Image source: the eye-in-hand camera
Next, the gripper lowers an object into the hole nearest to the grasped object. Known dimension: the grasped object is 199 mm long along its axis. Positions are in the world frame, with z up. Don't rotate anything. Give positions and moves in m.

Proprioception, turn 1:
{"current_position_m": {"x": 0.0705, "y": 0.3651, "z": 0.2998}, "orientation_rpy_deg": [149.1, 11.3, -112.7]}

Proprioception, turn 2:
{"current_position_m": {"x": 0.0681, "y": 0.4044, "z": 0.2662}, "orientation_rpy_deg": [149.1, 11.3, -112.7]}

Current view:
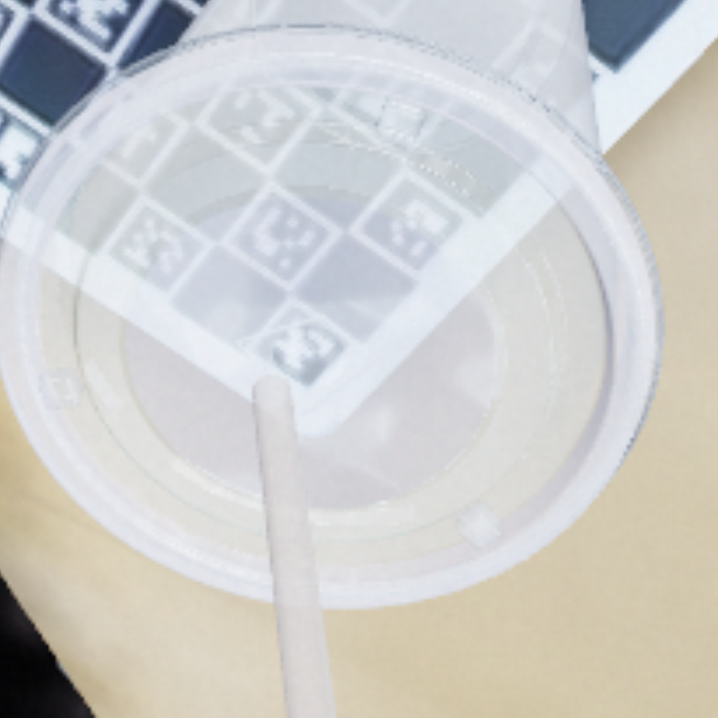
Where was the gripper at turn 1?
{"x": 0.0705, "y": 0.3651, "z": 0.2998}
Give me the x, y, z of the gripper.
{"x": 0.0681, "y": 0.4044, "z": 0.2662}
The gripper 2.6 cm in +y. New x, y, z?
{"x": 0.0681, "y": 0.4304, "z": 0.2662}
